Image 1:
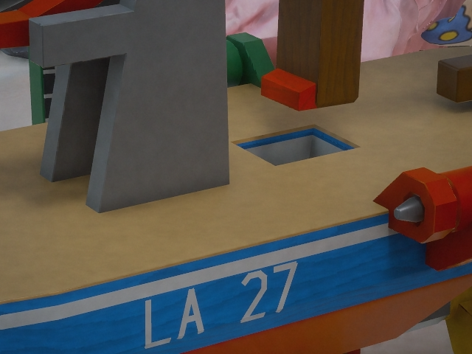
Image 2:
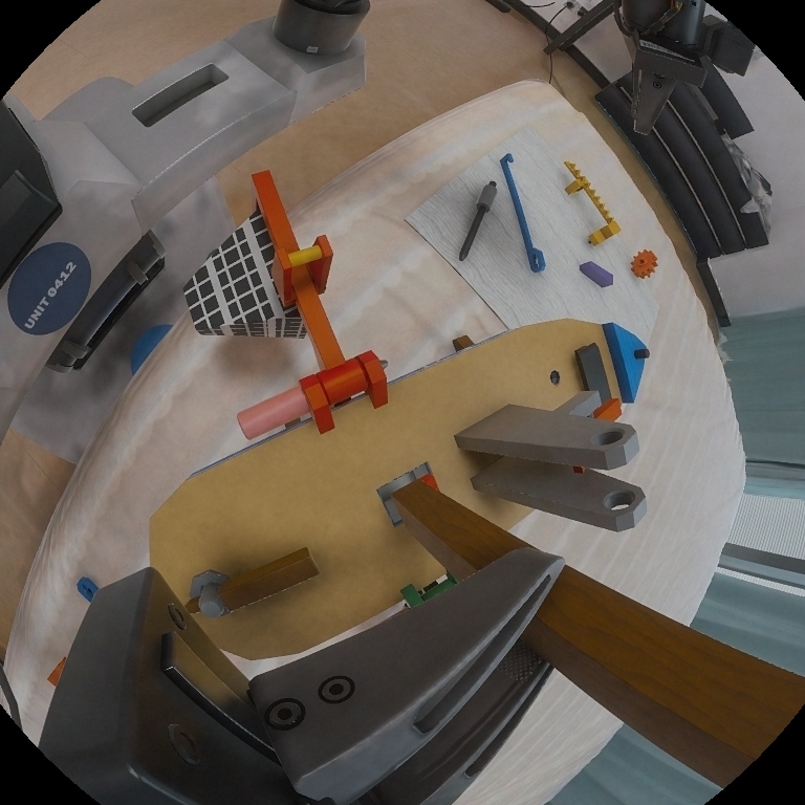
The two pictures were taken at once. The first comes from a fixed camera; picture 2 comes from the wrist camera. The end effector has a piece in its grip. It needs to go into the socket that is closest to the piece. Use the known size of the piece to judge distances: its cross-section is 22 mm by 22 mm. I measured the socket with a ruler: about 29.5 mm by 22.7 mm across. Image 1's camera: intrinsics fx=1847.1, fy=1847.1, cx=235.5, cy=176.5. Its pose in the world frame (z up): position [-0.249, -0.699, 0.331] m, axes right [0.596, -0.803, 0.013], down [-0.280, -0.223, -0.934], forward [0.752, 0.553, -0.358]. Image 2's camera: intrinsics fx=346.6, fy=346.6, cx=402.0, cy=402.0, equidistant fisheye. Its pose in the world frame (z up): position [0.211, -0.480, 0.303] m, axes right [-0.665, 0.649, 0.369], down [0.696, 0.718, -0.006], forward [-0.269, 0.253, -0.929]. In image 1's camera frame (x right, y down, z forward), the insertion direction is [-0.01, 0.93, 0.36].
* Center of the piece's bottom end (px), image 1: (308, 99)
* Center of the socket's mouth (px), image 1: (295, 144)
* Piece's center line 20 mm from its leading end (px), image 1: (311, 35)
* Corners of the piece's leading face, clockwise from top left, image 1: (258, 94), (315, 86), (357, 103), (299, 112)
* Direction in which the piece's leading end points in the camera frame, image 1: [-0.04, 0.95, 0.31]
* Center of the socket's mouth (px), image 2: (411, 494)
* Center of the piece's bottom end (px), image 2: (417, 500)
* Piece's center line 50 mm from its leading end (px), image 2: (468, 539)
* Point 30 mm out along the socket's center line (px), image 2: (436, 509)
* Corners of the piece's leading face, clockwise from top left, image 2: (389, 493), (427, 471), (442, 507), (406, 528)
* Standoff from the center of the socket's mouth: 15.0 mm
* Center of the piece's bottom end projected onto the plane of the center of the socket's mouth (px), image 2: (405, 493)
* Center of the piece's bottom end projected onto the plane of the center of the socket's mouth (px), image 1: (306, 145)
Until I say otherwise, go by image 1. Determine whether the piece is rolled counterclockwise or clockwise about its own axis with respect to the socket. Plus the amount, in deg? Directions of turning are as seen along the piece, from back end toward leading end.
Counterclockwise, 0.8 degrees
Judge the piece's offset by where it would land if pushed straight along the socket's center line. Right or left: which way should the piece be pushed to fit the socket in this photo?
It should be pushed to the left.
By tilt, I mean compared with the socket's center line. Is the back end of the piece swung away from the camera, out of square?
Yes
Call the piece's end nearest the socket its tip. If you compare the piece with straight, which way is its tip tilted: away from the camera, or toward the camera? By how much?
Toward the camera, 2.8 degrees
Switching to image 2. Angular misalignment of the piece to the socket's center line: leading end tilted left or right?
Right
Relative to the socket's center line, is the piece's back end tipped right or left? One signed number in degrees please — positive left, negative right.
1.8
